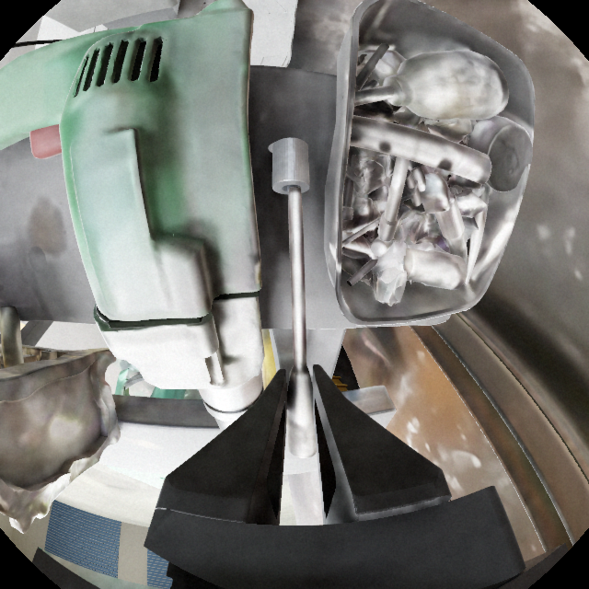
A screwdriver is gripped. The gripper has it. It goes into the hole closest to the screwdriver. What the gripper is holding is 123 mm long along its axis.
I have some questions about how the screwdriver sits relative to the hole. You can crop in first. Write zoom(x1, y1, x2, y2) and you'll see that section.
zoom(230, 150, 330, 250)
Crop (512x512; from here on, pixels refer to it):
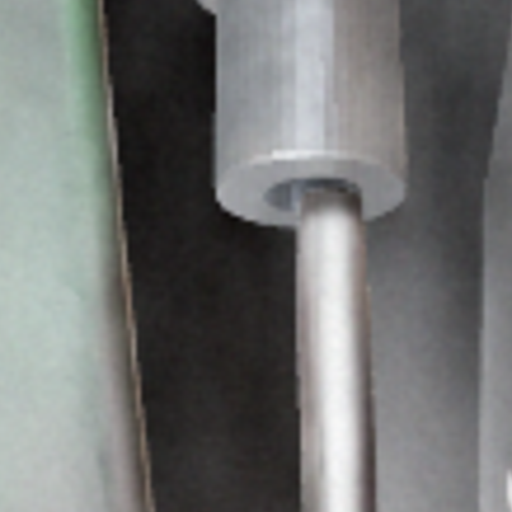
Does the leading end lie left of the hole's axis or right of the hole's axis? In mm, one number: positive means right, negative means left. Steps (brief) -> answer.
Leading end at (330, 192), hole at (311, 194)
Gap along the axis ≈ 0.6 mm
Pushed straight in, it lands at (330, 185)
Its miss has a component of 18.9 px right
Scale that way ≈ 12.66 px/mm
Offset = 18.9 / 12.66 = 1.5 mm
So: +1.5
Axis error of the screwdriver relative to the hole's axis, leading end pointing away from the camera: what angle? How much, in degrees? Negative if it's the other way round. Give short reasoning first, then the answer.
If it were straight, the screwdriver would be seen about 67° from end-on
It's seen about 75° from end-on
Its tail end leans 75 - 67 = 8° away from the camera, so its leading end points toward the camera
So: -8
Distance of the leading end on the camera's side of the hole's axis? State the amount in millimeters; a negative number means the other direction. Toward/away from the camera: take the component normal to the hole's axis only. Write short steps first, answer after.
Leading end at (330, 192), hole at (311, 194)
Gap along the axis ≈ 0.6 mm
Pushed straight in, it lands at (330, 185)
Its miss has a component of 8.9 px toward the camera
Scale that way ≈ 4.8 px/mm
Offset = 8.9 / 4.8 = 1.9 mm
So: +1.9
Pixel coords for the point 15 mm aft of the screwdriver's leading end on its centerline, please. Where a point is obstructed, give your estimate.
(335, 377)
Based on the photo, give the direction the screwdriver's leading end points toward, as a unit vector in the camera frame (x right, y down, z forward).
[-0.03, -0.99, -0.15]
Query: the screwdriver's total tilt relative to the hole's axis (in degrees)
8
